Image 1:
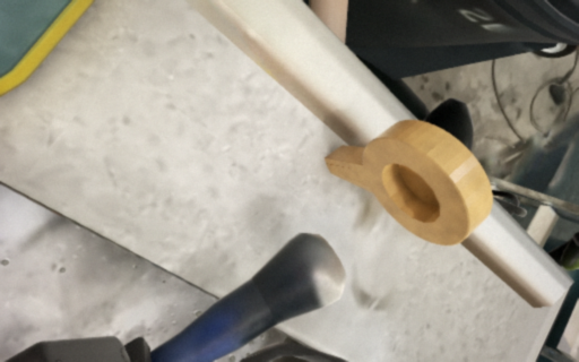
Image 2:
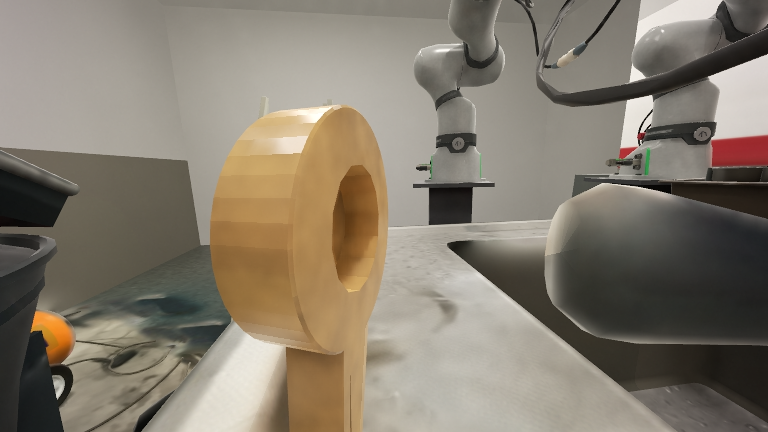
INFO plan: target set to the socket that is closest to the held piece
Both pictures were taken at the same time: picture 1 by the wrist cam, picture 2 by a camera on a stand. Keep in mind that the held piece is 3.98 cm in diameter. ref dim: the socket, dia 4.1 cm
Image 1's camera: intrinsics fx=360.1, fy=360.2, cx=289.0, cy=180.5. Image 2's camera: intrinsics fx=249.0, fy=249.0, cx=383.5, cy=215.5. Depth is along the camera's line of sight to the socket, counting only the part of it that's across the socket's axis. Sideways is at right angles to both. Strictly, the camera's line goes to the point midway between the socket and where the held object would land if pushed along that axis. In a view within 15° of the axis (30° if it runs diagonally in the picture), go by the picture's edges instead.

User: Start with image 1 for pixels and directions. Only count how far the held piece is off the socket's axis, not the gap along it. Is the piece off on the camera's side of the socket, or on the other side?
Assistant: the other side
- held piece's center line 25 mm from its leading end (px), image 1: [290, 282]
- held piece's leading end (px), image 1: [330, 257]
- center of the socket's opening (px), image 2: [360, 227]
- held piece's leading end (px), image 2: [560, 252]
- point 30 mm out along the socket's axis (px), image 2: [456, 231]
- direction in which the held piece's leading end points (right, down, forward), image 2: [-0.93, -0.12, 0.34]

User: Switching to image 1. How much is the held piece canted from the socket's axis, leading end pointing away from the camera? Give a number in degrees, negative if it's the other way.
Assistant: -1
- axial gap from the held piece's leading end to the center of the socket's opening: 57.8 mm
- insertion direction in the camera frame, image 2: [-0.96, -0.02, 0.26]
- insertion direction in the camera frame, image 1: [0.77, -0.56, 0.30]
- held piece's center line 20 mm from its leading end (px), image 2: [653, 265]

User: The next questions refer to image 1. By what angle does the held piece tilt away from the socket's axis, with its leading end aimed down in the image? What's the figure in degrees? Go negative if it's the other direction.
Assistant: +7

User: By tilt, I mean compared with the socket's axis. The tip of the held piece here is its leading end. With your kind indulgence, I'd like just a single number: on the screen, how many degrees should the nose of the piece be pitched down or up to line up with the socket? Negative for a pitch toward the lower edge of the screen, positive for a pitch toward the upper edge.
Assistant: +7°
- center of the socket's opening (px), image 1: [409, 193]
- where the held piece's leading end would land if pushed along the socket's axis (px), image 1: [404, 195]
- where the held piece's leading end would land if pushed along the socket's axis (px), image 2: [363, 241]
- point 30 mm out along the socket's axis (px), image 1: [371, 225]
